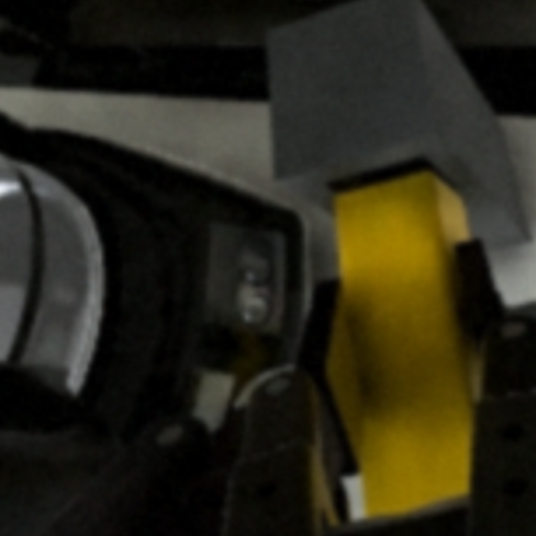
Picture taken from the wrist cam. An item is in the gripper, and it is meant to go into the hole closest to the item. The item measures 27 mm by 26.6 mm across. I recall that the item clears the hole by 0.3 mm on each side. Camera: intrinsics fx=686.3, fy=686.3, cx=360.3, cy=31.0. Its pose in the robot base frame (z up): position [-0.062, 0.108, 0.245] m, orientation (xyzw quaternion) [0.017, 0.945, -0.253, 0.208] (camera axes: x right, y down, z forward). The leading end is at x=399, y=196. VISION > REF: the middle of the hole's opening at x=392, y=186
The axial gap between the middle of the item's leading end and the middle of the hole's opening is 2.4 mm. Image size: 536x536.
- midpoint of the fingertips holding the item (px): x=409, y=303
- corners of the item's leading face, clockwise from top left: x=332, y=194, x=430, y=167, x=462, y=198, x=373, y=221
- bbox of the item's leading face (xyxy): [332, 167, 462, 221]
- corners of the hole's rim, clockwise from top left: x=322, y=183, x=423, y=155, x=456, y=188, x=365, y=212
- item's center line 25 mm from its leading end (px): x=415, y=295
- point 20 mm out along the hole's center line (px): x=403, y=263
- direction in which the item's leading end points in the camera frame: [-0.12, -0.83, 0.55]
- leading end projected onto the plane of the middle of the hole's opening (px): x=398, y=188
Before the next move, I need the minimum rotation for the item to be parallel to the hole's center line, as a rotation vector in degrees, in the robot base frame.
[0, 0, 0]
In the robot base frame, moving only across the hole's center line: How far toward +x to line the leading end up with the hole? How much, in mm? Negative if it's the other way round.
0.8
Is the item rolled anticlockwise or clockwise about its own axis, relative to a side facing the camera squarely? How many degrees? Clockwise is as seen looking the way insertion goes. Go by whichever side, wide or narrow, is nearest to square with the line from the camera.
17.9 deg anticlockwise
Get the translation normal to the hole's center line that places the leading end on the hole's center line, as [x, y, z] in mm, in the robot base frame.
[0.8, 0.2, 2.3]
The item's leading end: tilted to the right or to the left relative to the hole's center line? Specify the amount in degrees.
0.0 deg
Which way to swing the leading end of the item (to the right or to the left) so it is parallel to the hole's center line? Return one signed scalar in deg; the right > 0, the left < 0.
0.0
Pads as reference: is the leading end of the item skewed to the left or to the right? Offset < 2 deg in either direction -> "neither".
right
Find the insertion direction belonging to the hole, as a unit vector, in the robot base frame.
[0.20, -0.98, 0.00]
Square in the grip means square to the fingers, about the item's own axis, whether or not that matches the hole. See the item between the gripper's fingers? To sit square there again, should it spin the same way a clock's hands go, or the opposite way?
It should spin the same way as a clock's hands, by 11.3°.
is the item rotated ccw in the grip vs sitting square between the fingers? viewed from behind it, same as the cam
yes
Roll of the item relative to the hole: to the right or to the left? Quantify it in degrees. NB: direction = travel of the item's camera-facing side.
0.1 deg left
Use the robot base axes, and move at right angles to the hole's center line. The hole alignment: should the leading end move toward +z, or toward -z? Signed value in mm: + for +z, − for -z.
2.3
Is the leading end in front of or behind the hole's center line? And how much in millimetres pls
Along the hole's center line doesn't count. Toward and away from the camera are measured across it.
Unclear from this view: somewhere between 0.0 mm and 11.0 mm behind. I'd look again from closer, or from another side.
